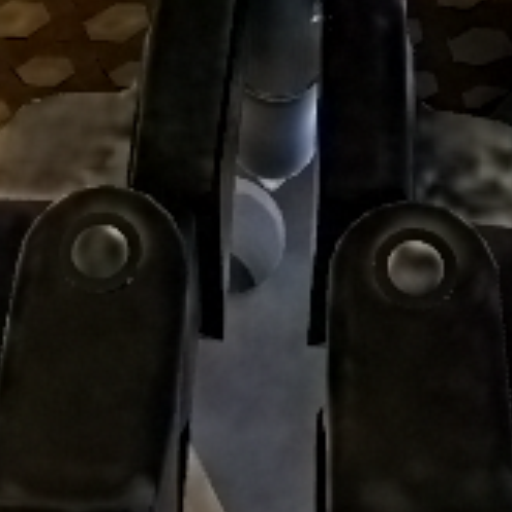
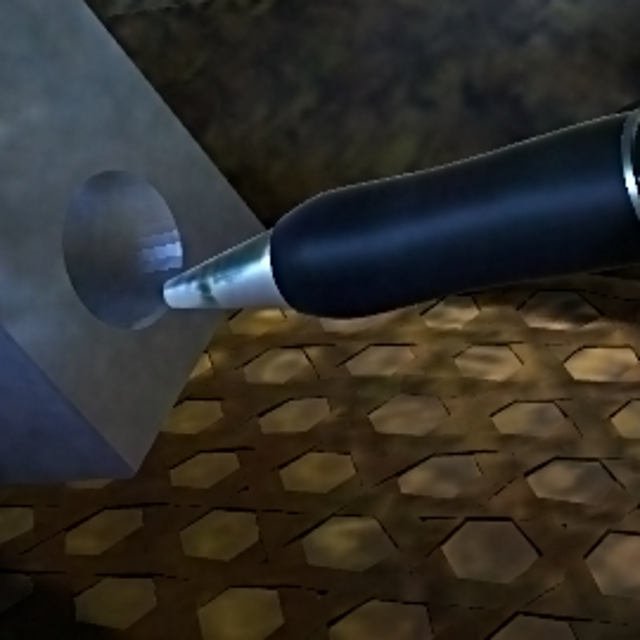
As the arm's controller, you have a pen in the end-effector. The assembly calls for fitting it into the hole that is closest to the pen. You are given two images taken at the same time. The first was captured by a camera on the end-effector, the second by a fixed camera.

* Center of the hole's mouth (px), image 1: (226, 234)
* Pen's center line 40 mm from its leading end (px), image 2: (563, 203)
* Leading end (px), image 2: (172, 293)

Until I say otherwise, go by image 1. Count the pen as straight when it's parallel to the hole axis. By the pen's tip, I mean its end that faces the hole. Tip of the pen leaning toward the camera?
No

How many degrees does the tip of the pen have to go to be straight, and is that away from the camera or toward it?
3°, toward the camera
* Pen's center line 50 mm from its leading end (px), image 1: (277, 44)
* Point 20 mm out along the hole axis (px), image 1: (242, 187)

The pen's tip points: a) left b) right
b

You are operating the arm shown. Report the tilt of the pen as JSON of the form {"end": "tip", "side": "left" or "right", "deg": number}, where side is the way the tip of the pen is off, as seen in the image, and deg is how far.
{"end": "tip", "side": "right", "deg": 5}
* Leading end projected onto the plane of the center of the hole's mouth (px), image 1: (263, 203)

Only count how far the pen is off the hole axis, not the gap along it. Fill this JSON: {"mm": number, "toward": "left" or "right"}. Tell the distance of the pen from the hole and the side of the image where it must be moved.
{"mm": 3.3, "toward": "left"}

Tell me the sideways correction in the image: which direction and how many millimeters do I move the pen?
Left, 3.3 mm
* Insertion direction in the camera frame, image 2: [-0.69, 0.22, 0.69]
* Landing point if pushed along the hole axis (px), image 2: (102, 305)
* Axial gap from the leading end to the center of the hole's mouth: 9.9 mm
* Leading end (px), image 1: (271, 180)
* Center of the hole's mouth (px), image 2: (124, 249)

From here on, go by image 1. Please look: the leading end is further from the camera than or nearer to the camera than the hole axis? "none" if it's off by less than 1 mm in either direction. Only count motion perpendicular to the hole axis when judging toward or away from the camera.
Further
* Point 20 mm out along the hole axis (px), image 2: (272, 218)
